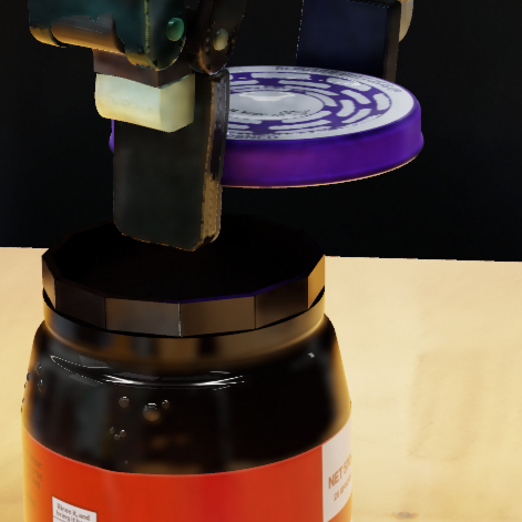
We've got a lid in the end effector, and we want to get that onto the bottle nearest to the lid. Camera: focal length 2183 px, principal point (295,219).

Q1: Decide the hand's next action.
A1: Move the lid 17.6 mm left and 8.9 mm toward the camera. Then slide it straight on.
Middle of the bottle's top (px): (184,253)
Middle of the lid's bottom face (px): (266,143)
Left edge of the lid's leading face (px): (109,144)
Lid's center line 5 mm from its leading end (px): (266,120)
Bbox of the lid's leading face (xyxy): [109, 103, 423, 188]
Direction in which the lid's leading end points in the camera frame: [0.00, 0.95, 0.30]
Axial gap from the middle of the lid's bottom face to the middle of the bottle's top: 21.5 mm
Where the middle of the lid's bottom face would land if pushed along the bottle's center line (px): (267,239)
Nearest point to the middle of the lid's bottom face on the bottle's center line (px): (183,156)
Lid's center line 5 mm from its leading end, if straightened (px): (266,120)
